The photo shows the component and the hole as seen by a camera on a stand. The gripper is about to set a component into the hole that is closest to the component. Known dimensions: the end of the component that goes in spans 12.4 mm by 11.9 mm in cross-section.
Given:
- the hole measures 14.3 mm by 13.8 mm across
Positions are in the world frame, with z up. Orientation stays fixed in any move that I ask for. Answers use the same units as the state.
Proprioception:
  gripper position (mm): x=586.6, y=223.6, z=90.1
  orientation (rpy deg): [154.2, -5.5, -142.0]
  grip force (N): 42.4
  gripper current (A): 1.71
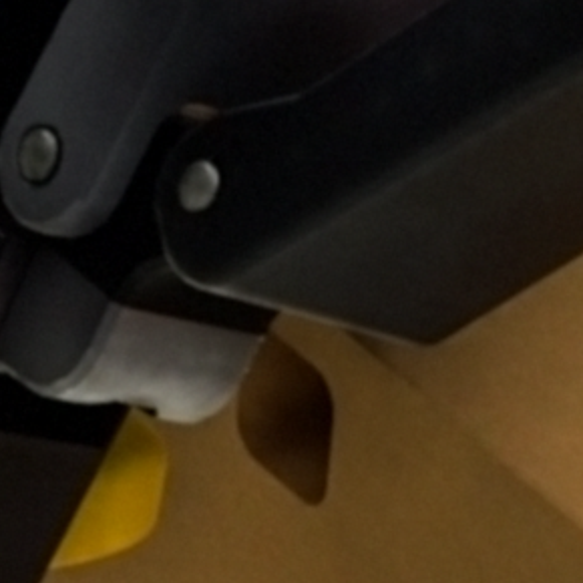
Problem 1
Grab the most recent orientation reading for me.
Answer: [154.2, -5.5, -142.0]
